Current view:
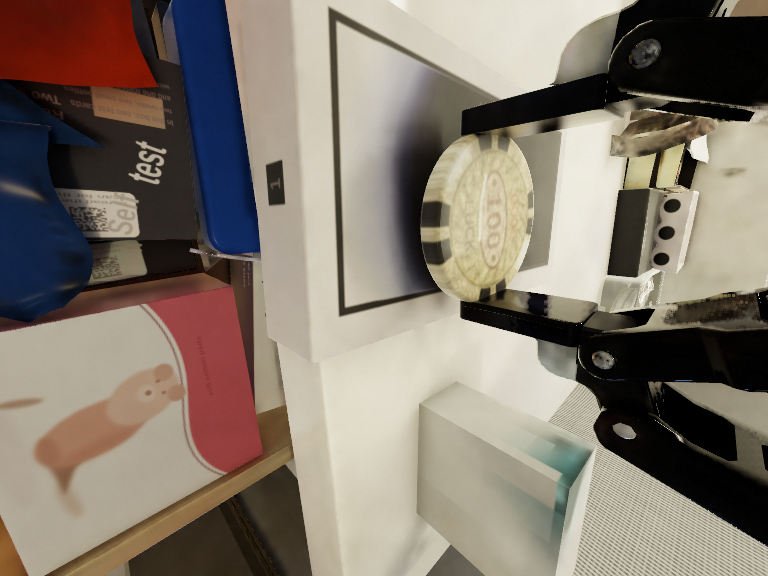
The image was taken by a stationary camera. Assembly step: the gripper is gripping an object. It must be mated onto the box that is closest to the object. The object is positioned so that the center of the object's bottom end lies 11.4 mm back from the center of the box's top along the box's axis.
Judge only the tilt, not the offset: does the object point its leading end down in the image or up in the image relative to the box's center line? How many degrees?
up, 1°
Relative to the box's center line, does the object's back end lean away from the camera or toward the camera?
toward
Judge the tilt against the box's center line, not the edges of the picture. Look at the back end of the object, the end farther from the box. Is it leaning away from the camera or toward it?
Toward it
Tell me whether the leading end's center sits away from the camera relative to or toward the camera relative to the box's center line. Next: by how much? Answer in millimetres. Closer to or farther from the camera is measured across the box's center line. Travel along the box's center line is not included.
toward, 27.2 mm
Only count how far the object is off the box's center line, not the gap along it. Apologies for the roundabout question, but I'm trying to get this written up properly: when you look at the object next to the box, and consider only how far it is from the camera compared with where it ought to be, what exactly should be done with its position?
Move it farther from the camera
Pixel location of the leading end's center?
[476, 221]
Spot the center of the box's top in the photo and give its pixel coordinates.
[487, 196]
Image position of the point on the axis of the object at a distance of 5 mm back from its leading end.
[489, 221]
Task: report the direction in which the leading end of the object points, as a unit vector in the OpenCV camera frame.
[-0.65, -0.17, 0.74]
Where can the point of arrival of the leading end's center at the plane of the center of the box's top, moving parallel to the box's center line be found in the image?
[449, 221]
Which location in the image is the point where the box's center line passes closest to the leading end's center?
[513, 194]
